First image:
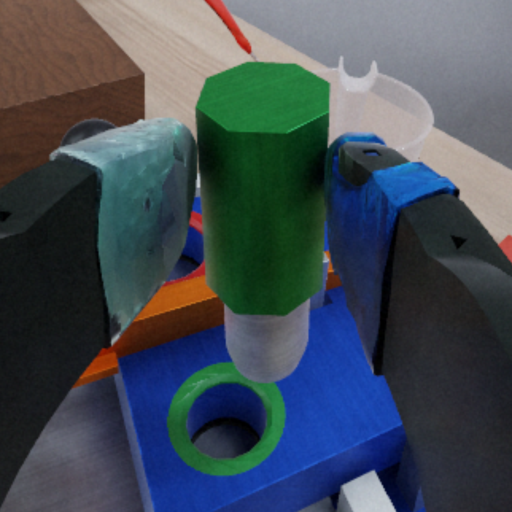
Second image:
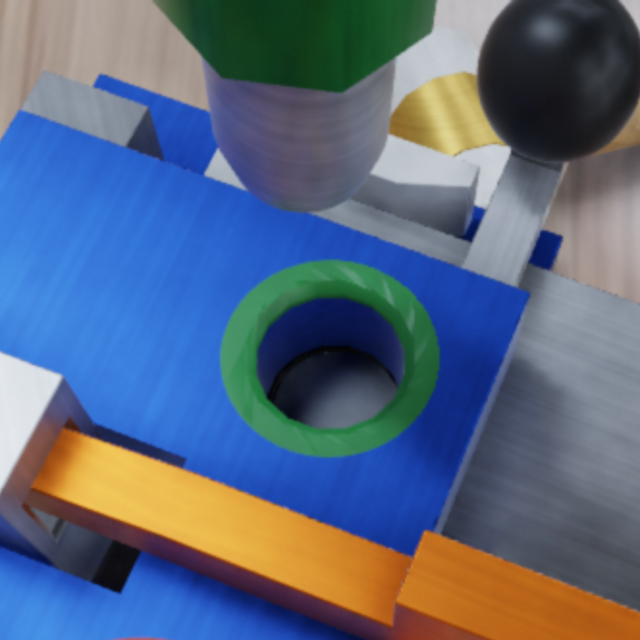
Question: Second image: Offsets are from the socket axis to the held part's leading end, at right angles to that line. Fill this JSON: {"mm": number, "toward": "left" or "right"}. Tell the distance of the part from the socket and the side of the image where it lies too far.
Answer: {"mm": 0.9, "toward": "left"}
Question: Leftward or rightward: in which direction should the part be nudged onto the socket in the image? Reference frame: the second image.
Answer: Rightward
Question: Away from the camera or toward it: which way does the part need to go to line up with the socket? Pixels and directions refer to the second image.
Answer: toward
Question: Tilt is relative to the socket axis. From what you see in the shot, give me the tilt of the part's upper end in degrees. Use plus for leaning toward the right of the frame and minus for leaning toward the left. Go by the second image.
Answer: 3°
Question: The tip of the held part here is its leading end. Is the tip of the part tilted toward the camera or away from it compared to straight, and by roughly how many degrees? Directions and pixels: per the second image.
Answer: Away from the camera, 3°
